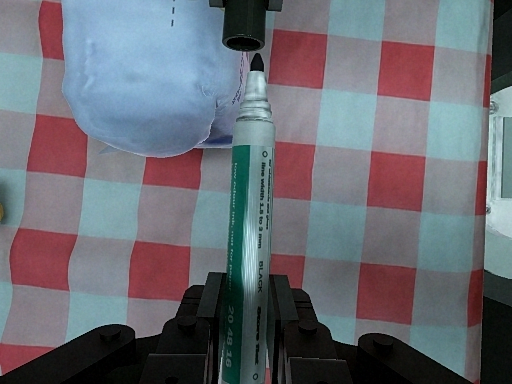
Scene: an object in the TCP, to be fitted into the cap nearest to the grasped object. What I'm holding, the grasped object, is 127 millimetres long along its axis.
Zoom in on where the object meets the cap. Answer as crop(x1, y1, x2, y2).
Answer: crop(200, 0, 330, 130)
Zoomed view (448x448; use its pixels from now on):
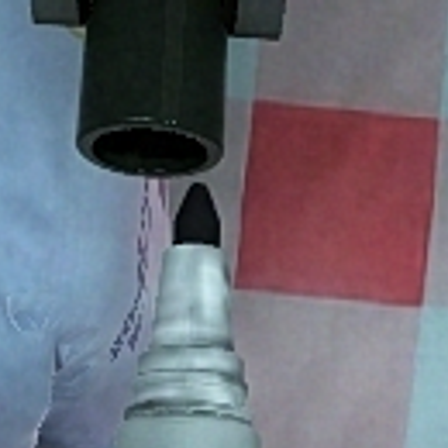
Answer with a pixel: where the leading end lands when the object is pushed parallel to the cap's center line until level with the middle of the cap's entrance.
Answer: (200,147)
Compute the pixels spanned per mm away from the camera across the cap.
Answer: 3.4
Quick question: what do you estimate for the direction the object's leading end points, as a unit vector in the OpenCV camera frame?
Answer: [0.04, -1.00, 0.04]
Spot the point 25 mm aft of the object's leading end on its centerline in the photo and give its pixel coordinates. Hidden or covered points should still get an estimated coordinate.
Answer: (189,414)
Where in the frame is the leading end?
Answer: (198,184)
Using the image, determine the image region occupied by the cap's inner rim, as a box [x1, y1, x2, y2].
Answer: [91, 129, 208, 173]
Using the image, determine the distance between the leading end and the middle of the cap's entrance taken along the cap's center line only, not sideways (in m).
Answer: 0.0040 m
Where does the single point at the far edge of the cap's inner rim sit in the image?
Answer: (149,173)
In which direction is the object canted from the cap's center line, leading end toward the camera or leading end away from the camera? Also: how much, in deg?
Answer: Away, 1°
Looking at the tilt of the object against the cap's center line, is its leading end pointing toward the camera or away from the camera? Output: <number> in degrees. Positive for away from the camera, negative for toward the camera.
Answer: 1
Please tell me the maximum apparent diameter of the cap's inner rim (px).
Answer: 117 px
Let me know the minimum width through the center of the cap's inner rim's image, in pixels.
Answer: 43 px
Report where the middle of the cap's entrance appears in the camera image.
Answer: (150,152)
